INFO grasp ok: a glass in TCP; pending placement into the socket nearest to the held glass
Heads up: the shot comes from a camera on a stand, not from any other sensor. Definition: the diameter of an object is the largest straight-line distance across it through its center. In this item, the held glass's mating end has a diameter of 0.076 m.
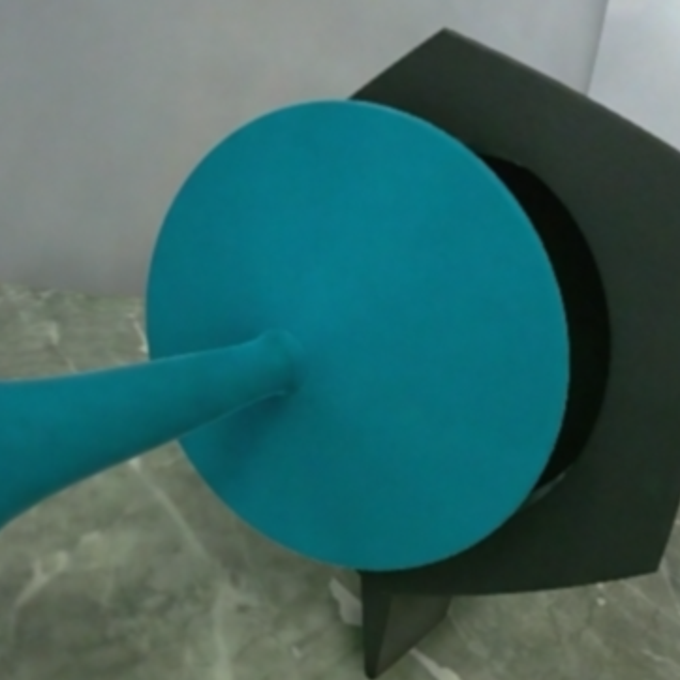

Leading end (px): (309, 352)
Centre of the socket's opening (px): (401, 337)
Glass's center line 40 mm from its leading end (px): (75, 428)
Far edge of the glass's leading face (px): (159, 369)
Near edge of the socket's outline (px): (607, 304)
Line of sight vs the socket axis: 37 deg
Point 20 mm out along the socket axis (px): (325, 346)
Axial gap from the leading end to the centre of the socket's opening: 23 mm
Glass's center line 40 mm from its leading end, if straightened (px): (38, 368)
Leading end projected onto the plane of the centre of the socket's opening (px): (396, 341)
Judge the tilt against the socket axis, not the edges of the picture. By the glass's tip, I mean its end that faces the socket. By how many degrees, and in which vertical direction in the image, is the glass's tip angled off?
8° up
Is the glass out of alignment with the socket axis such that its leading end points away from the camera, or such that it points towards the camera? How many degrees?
Away, 14 deg
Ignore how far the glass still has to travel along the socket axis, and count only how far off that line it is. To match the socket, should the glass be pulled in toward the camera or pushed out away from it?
Pulled in
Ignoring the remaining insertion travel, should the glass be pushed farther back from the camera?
No.
